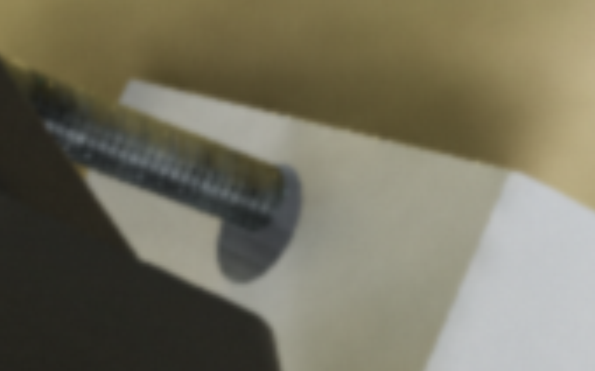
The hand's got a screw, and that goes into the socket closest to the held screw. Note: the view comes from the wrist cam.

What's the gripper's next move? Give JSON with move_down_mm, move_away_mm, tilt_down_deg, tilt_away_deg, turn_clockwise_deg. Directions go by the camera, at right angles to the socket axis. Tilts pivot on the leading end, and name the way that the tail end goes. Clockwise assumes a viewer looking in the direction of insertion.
{"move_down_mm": 1.8, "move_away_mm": 1.5, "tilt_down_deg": -4, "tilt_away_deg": 5, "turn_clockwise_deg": 0}

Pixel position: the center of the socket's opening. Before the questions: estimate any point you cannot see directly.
(258, 223)

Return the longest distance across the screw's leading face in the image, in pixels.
70

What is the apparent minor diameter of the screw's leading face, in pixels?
43

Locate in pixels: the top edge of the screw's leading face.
(280, 166)

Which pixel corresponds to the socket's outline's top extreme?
(288, 163)

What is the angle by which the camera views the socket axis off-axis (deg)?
57.6

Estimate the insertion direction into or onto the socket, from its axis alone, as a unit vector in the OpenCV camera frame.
[0.81, 0.40, 0.43]

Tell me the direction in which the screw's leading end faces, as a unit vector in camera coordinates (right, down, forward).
[0.80, 0.31, 0.51]

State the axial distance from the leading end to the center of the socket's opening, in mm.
1

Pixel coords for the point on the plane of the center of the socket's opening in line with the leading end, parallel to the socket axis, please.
(280, 206)

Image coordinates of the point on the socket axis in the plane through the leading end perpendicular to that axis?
(245, 216)

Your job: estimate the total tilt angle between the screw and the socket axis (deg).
6.8
